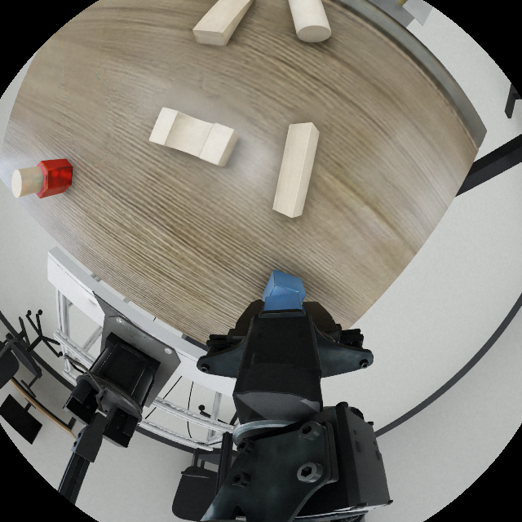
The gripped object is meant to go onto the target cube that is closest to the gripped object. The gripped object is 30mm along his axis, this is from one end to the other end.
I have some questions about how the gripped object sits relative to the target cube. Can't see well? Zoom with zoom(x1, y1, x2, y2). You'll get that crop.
zoom(220, 250, 320, 350)
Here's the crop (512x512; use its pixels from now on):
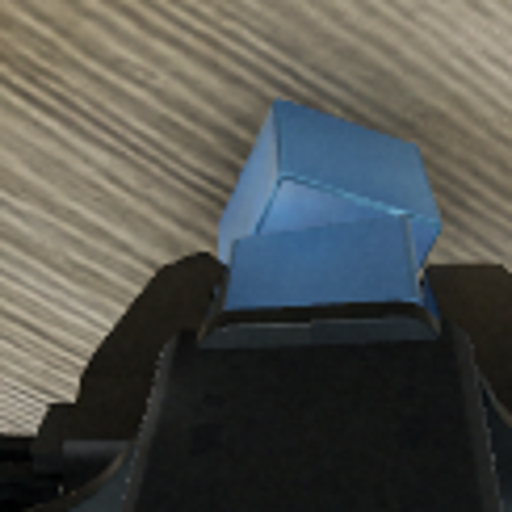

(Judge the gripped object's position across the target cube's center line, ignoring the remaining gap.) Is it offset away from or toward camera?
Away

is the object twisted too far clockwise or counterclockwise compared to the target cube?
counterclockwise

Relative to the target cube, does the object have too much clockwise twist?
No.

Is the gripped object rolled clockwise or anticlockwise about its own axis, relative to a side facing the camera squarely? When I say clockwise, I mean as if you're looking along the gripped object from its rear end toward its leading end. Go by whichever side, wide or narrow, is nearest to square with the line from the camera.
anticlockwise

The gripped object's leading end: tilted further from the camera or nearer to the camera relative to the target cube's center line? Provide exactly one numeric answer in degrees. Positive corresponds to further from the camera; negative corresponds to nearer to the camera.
8

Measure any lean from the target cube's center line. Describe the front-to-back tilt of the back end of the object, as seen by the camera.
Leaning toward the camera

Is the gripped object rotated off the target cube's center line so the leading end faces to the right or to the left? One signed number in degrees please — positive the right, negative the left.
3

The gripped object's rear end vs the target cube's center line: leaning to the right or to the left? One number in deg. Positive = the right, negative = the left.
-3

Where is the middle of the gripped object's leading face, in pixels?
(332, 300)

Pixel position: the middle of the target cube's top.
(328, 272)

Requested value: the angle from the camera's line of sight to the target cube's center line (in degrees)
35°

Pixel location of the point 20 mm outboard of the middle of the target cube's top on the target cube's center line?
(337, 346)

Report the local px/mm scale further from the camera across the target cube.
4.8

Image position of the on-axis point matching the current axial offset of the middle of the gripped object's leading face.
(330, 286)

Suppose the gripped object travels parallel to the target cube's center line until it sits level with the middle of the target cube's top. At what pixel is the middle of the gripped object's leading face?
(330, 285)
